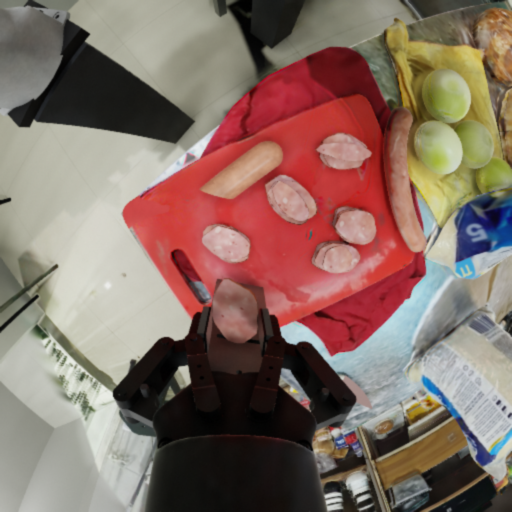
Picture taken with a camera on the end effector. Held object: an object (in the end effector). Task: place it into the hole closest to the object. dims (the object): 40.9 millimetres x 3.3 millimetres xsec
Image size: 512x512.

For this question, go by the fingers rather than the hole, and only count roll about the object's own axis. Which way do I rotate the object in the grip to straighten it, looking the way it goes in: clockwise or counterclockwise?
counterclockwise

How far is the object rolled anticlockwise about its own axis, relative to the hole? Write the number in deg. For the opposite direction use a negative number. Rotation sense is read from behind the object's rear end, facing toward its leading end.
-18

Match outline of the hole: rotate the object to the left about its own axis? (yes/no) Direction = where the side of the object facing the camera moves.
No

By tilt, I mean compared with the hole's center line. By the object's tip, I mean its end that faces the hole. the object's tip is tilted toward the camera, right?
no

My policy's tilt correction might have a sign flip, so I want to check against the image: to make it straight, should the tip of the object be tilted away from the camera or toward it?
The tip should be tilted toward the camera.

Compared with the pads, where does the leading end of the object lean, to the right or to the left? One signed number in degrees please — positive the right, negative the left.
4

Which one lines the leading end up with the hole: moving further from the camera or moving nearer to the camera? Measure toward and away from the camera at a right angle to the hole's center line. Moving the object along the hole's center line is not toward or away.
Further

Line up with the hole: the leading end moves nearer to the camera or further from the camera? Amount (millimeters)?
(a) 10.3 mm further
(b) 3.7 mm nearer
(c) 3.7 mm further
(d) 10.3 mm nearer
a

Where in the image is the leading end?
[236, 342]

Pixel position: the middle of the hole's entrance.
[239, 339]

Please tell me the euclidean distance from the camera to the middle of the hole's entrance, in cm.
23.8 cm

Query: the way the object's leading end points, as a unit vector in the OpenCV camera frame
[0.00, 0.93, 0.38]

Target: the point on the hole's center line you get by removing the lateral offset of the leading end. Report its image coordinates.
[240, 336]

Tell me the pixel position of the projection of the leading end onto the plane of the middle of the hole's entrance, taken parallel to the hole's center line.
[235, 345]
